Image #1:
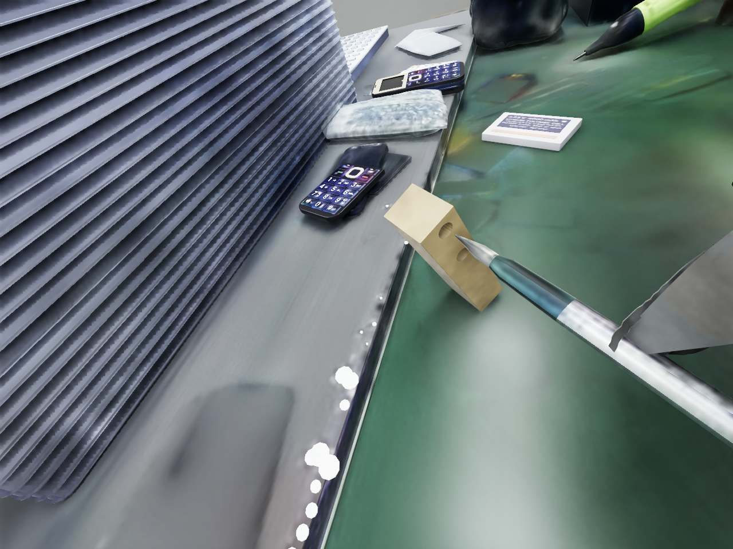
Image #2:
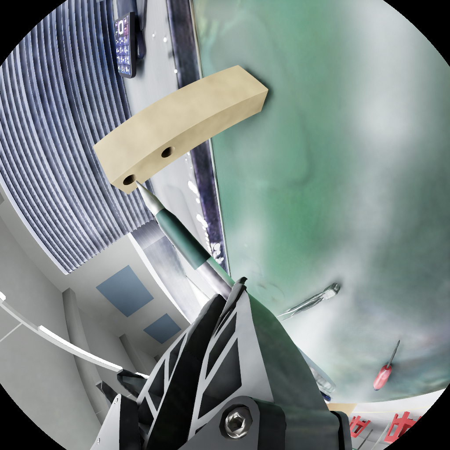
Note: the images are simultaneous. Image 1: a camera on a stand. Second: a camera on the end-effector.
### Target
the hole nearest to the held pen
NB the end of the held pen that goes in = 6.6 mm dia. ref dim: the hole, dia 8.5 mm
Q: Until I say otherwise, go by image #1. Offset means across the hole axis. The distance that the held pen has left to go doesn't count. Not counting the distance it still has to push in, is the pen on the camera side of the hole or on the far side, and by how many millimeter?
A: On the far side, 3.0 mm.
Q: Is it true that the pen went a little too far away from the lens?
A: Yes
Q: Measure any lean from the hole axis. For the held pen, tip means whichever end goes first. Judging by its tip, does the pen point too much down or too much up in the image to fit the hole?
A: up
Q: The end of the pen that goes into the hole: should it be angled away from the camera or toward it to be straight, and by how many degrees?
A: Away from the camera, 5°
